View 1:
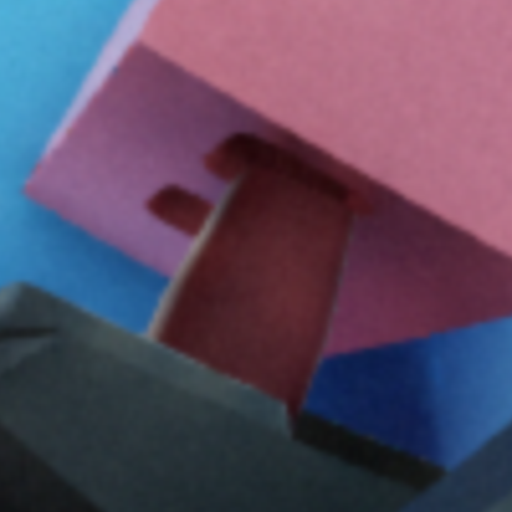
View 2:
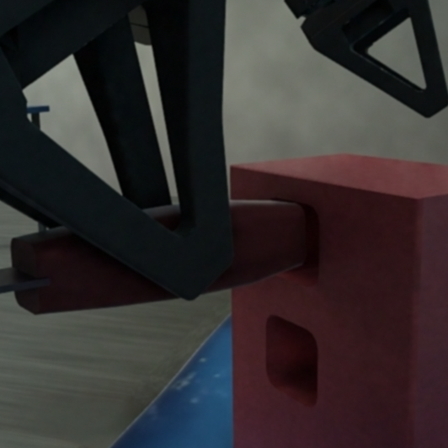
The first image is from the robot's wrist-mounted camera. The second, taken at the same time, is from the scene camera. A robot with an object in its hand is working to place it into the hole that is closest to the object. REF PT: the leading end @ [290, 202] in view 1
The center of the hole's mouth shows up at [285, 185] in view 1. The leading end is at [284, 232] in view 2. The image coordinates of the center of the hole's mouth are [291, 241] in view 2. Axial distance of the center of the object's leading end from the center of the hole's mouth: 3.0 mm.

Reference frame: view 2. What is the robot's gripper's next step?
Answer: Tilt the object's rear end 3° away from the camera, pivoting on its leading end. Twist it 4° clockwise, as seen from its rear end. Shift the object 2.5 mm down in the image and 1.8 mm away from the camera. Then guide it straight in.
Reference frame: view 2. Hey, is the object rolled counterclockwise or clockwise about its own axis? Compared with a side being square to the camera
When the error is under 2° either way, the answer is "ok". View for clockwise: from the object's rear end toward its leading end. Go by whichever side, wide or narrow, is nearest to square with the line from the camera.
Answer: Clockwise
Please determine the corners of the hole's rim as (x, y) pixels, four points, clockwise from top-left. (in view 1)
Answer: [194, 164], [243, 125], [384, 207], [321, 235]
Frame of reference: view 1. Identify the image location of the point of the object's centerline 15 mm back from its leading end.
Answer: [249, 302]
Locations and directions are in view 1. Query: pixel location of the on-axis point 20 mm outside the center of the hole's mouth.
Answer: [224, 312]
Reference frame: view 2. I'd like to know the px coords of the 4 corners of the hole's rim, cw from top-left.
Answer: [265, 195], [319, 206], [318, 291], [265, 271]
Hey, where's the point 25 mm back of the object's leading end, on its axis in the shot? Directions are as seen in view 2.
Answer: [203, 245]
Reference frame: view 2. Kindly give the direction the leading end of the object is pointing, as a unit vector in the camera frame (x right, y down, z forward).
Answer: [0.85, -0.11, 0.52]
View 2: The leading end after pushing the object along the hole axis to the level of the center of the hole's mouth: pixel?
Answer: [293, 230]
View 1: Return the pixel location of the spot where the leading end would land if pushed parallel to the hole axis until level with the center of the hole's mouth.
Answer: [298, 183]
